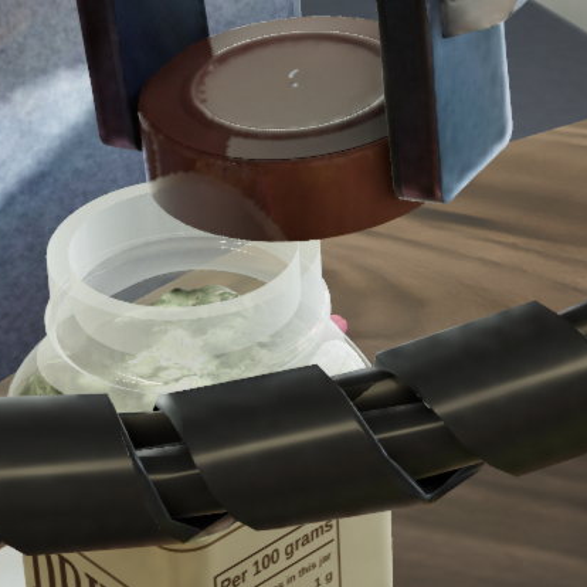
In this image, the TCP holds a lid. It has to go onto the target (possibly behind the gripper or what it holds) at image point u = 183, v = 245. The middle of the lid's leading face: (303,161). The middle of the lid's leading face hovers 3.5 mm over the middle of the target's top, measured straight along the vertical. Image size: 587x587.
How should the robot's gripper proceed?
Tilt the lid's top 3° right, pivoting on its lower end. Shift the lid 17.2 mm left and 15.4 mm towards the camera. Then push it straight on.
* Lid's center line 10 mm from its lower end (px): (296,99)
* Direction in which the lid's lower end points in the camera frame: [0.11, 0.87, 0.49]
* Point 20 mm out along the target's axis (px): (174,115)
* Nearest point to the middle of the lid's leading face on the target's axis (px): (181,222)
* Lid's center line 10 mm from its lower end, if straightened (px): (300,98)
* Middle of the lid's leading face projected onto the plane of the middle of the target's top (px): (304,183)
